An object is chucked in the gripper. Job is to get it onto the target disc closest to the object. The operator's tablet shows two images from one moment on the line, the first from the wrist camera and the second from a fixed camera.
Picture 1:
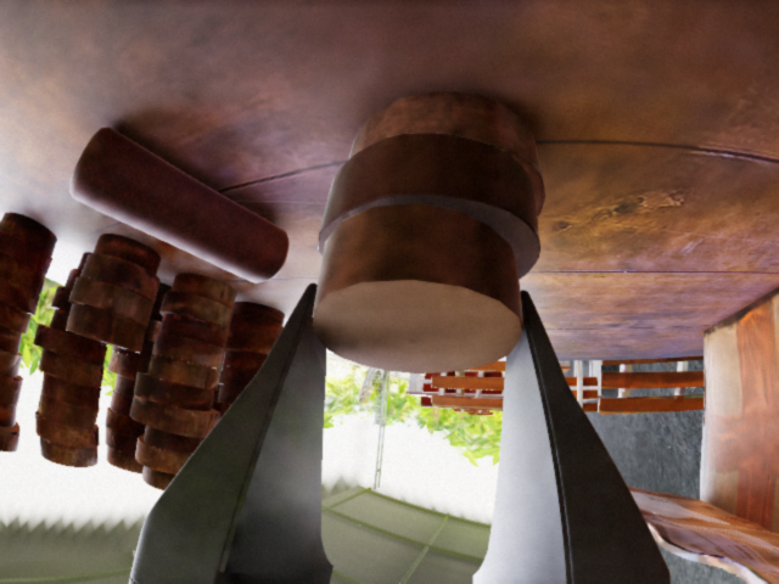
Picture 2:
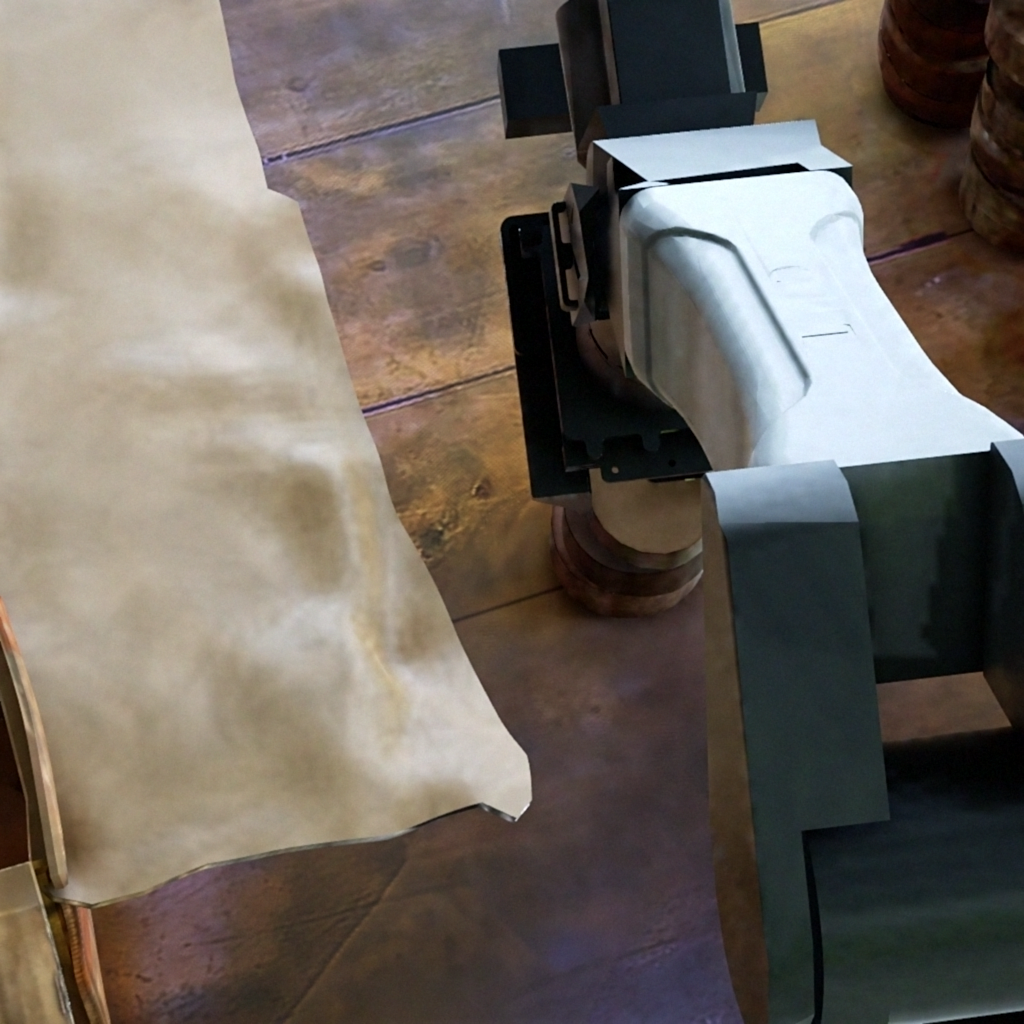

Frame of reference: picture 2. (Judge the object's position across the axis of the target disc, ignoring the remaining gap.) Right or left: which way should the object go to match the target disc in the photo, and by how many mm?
Left, 4.8 mm

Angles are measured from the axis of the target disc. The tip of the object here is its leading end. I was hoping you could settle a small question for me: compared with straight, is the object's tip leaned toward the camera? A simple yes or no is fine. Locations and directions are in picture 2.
No

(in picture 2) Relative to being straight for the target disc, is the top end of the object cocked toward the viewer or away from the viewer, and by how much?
Toward the viewer, 10°

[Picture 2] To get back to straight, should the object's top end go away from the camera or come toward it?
Away

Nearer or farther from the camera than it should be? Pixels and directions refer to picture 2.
nearer
